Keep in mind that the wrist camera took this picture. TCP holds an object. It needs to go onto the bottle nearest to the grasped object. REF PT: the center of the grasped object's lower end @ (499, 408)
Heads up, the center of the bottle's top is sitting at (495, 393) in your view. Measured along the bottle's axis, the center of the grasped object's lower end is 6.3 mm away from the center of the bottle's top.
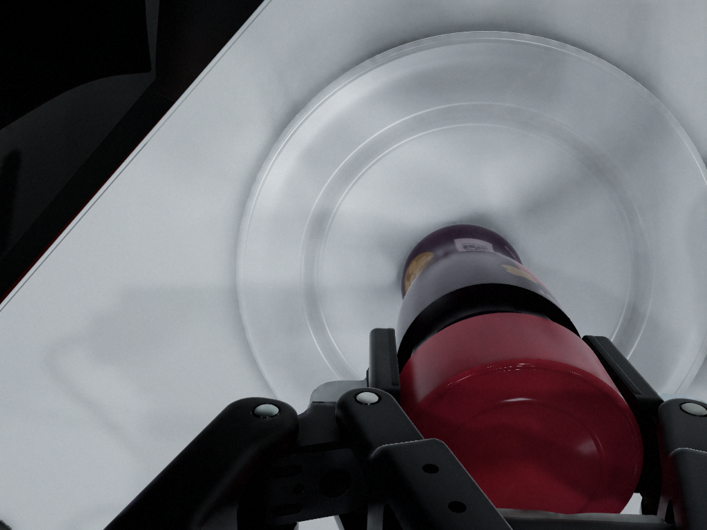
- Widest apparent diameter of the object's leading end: 218 px
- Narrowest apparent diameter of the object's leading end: 181 px
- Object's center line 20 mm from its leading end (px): (516, 465)
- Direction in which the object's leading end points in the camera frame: [0.04, -0.37, 0.93]
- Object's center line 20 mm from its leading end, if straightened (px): (512, 452)

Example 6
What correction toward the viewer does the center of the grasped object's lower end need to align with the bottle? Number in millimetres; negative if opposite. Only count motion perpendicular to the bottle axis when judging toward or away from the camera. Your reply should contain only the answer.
0.8

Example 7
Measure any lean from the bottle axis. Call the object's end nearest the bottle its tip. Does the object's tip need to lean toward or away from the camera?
It needs to lean away from the camera.

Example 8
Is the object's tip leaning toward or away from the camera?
It's leaning toward the camera.
